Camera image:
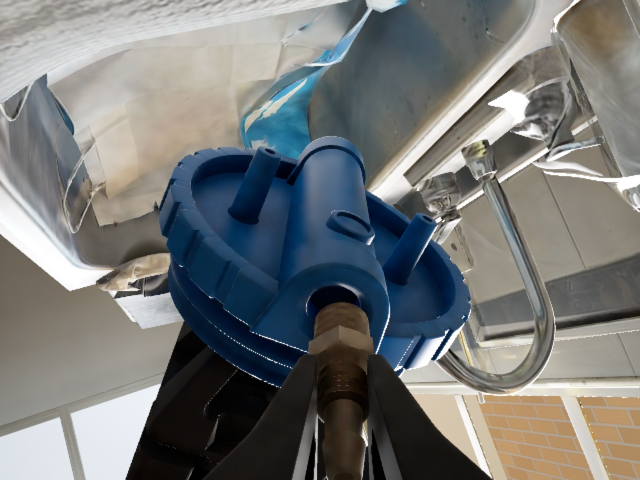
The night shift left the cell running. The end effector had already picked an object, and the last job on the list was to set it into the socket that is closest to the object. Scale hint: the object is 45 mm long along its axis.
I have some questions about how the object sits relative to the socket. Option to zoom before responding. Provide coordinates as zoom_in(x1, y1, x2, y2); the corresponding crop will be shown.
zoom_in(210, 180, 510, 480)
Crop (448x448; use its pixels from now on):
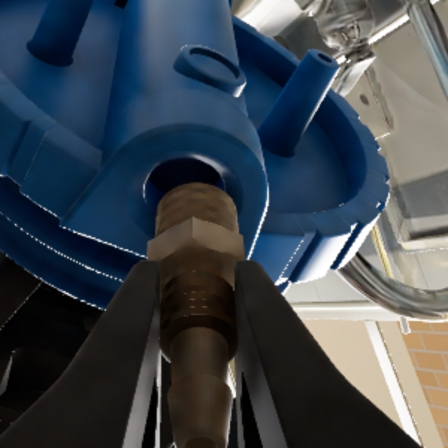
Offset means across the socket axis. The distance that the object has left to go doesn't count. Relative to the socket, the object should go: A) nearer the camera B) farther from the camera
A
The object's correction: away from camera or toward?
Toward the camera.
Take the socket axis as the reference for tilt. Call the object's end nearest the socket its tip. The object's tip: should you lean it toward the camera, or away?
away
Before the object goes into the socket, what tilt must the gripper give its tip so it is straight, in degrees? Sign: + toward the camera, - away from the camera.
-2°
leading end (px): (196, 213)
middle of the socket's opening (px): (184, 199)
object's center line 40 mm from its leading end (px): (200, 415)
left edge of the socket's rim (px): (132, 200)
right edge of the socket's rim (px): (236, 197)
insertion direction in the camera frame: [0.01, -0.45, 0.89]
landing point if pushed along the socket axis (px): (196, 210)
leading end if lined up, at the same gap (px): (184, 202)
